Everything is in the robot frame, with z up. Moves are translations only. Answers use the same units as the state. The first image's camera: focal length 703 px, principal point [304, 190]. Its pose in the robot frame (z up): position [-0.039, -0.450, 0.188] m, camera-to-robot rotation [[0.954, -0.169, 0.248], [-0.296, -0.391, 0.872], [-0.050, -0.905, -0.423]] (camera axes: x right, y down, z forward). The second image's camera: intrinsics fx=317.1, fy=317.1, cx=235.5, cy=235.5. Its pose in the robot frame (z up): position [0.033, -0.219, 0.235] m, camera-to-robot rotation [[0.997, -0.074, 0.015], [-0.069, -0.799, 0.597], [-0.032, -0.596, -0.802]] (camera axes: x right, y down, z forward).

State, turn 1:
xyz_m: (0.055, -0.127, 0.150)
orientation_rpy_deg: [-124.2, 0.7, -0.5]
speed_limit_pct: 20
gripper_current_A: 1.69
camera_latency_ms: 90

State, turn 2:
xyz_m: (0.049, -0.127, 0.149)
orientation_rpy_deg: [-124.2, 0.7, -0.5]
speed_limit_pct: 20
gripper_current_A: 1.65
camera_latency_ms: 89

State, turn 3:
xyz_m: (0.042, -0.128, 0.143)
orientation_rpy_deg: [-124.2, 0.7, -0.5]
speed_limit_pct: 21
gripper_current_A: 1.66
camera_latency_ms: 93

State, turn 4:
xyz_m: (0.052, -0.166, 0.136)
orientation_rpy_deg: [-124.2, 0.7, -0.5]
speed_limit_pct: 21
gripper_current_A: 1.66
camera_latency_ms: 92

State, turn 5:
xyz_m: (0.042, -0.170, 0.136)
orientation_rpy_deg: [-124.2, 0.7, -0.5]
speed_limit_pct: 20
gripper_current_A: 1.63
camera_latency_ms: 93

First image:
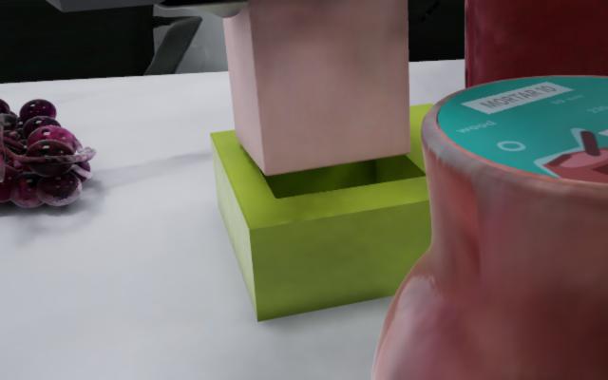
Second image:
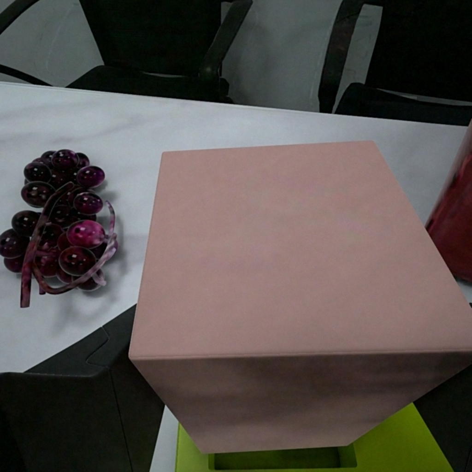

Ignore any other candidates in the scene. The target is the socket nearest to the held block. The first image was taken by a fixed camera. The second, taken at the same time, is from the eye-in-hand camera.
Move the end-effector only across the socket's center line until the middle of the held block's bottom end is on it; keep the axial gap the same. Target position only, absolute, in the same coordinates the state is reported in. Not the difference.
(0.046, -0.175, 0.136)
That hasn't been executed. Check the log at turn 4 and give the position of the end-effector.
(0.052, -0.166, 0.136)
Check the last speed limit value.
20%
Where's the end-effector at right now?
(0.042, -0.170, 0.136)
